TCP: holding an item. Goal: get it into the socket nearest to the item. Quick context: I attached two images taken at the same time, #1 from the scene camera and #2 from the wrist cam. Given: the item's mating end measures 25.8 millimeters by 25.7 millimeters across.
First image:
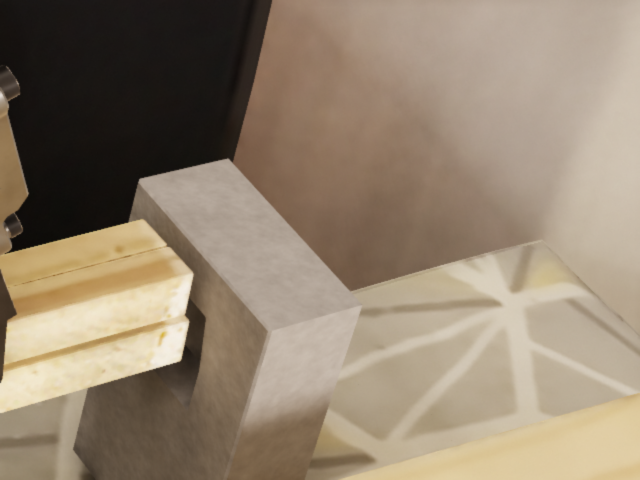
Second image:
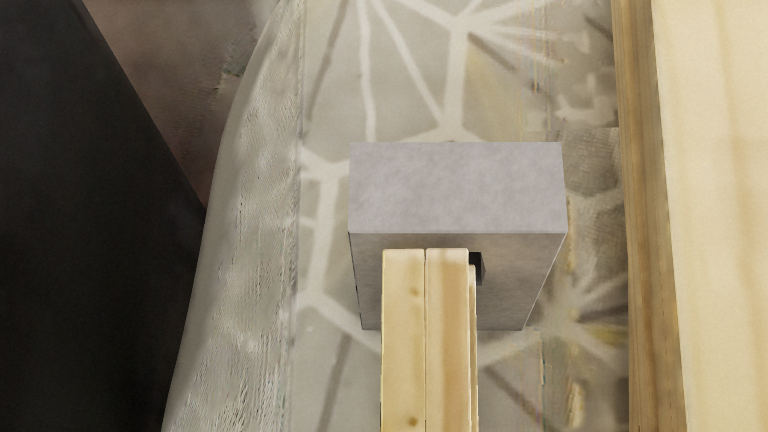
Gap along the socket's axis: 3 mm
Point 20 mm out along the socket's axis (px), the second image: (438,334)
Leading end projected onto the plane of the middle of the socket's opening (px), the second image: (430,254)
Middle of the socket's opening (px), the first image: (168,331)
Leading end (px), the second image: (430,263)
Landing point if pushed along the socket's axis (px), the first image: (172,286)
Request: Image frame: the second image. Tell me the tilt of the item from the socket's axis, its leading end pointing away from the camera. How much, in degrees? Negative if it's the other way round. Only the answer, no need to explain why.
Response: -1
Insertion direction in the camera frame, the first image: [0.79, -0.21, 0.58]
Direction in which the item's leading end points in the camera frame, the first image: [0.80, -0.22, 0.56]
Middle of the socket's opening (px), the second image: (437,269)
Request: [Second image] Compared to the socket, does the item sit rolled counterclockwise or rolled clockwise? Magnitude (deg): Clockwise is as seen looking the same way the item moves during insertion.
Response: 3° counterclockwise
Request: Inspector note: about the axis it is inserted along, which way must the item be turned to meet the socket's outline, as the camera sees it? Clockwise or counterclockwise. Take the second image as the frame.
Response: clockwise
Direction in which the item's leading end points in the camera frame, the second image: [0.01, -0.92, 0.39]
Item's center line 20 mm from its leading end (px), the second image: (430,331)
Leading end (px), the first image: (163,288)
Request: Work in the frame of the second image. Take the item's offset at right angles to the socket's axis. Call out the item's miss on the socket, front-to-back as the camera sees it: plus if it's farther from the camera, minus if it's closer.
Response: -13 mm
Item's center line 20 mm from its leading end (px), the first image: (94,307)
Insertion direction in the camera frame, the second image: [0.01, -0.92, 0.40]
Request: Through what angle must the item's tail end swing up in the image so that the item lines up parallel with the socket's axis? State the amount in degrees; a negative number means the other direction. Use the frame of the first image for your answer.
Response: 0
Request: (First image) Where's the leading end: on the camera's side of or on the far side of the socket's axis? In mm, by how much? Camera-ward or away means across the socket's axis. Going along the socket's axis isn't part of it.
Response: 8 mm to the camera's side
